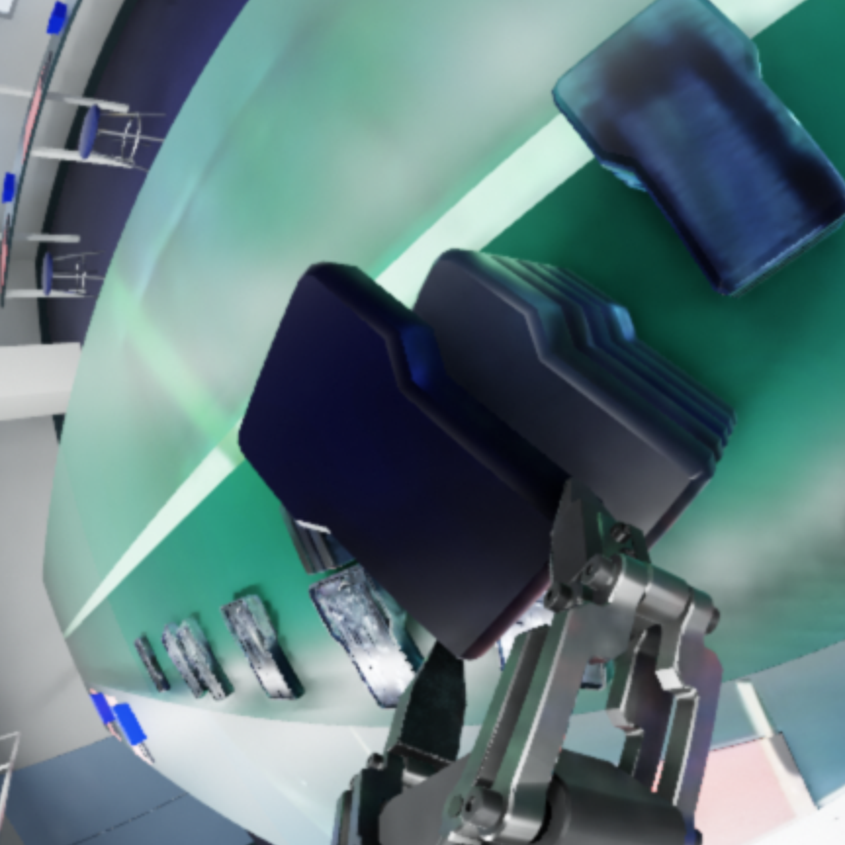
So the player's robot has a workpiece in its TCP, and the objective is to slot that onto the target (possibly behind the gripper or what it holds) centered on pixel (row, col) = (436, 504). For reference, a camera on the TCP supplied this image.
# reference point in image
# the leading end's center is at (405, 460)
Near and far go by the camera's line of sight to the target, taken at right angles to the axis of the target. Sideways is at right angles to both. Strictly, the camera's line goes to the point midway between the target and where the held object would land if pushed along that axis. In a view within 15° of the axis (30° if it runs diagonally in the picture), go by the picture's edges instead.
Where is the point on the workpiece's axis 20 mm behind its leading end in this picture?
(372, 471)
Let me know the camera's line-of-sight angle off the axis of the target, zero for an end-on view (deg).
33 degrees
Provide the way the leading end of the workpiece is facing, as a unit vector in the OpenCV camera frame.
[0.45, -0.02, 0.89]
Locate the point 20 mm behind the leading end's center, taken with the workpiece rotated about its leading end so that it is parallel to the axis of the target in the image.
(369, 472)
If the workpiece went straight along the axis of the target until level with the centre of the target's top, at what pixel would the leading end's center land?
(445, 446)
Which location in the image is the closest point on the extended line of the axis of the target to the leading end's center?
(467, 451)
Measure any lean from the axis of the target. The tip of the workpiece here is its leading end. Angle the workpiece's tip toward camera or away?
toward
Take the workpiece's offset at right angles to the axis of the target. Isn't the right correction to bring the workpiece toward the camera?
Yes
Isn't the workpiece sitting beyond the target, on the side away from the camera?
Yes
